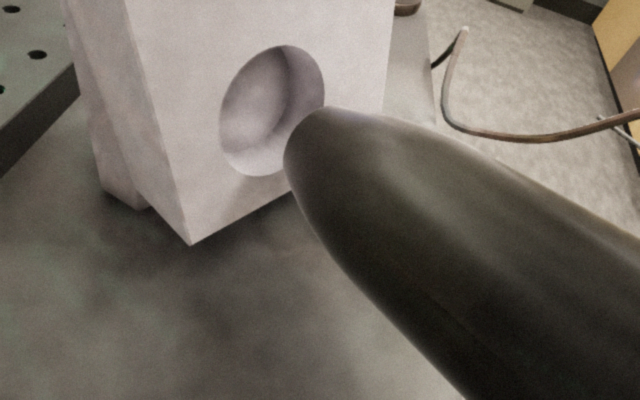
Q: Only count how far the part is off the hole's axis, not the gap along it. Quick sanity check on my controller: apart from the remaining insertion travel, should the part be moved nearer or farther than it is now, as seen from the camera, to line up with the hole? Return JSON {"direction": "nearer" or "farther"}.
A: {"direction": "nearer"}
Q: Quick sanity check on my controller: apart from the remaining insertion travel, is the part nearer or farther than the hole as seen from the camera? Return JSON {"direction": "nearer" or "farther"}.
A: {"direction": "farther"}
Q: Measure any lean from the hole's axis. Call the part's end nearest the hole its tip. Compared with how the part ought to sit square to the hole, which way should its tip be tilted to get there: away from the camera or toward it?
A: Toward it
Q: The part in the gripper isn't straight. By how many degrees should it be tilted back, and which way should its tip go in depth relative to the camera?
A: 5°, tip toward the camera
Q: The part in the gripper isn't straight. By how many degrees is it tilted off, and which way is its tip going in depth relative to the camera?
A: 5°, tip away from the camera
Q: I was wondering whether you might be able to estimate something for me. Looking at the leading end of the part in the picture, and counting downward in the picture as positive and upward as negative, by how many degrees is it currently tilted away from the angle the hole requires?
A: -5°
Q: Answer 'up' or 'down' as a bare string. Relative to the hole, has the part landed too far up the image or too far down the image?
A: down
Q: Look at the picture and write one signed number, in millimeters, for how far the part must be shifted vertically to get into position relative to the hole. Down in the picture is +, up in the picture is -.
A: -1.5 mm
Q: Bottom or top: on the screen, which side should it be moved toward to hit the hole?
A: top
